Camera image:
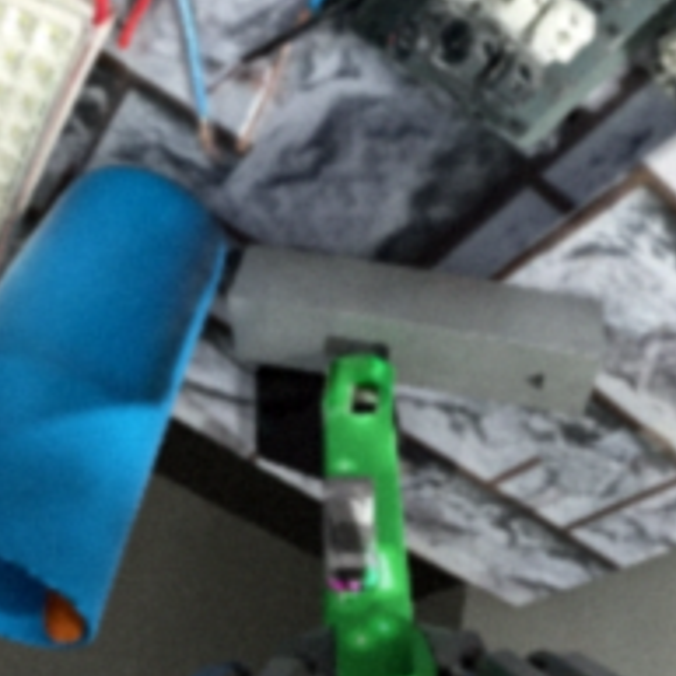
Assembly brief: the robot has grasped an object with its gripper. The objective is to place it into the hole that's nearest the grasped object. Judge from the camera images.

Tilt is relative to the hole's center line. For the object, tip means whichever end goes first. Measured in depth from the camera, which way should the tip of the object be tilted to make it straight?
Toward the camera
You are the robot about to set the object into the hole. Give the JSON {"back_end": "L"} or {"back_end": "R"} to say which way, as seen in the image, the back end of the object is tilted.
{"back_end": "R"}
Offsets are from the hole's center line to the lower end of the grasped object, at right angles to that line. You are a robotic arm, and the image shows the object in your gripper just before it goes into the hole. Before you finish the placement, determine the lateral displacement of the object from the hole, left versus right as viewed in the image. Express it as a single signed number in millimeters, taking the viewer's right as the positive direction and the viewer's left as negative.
+3.2 mm
